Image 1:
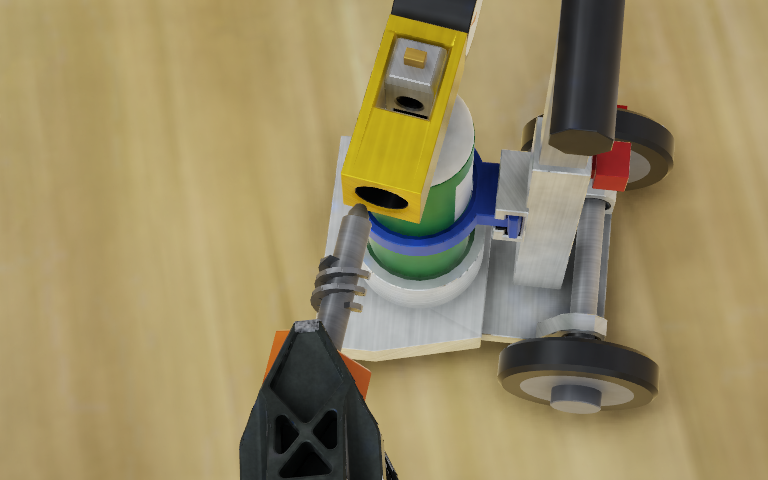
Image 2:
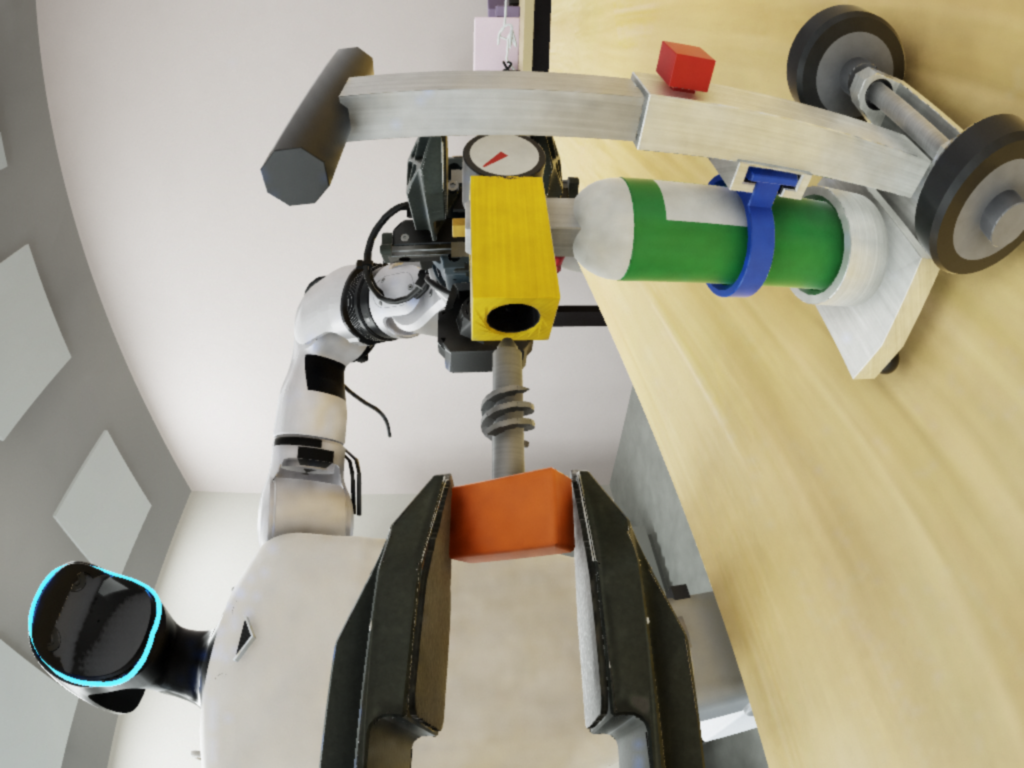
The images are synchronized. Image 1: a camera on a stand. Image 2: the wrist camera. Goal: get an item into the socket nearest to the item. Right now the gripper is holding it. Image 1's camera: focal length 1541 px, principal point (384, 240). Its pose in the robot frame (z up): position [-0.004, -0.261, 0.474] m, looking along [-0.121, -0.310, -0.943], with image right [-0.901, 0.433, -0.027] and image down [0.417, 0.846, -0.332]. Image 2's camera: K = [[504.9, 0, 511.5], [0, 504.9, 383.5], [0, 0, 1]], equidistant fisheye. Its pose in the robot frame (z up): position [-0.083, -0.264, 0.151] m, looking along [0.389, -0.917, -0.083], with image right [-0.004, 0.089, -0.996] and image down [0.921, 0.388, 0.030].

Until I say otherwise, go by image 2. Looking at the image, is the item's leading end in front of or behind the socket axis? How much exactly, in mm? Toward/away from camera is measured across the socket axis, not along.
behind, 3.7 mm

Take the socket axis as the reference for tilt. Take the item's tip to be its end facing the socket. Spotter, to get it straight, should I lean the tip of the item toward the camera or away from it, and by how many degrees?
Toward the camera, 4°

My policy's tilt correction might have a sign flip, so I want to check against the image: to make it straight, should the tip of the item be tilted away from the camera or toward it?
The tip should be tilted toward the camera.
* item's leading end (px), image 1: (361, 205)
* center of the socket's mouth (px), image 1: (381, 199)
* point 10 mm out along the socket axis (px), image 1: (369, 238)
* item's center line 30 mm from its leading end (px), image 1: (331, 325)
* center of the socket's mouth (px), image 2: (513, 320)
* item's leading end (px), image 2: (507, 339)
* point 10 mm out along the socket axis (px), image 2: (516, 356)
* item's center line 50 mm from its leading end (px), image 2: (508, 546)
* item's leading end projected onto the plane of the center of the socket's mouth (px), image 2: (506, 328)
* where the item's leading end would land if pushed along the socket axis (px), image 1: (364, 192)
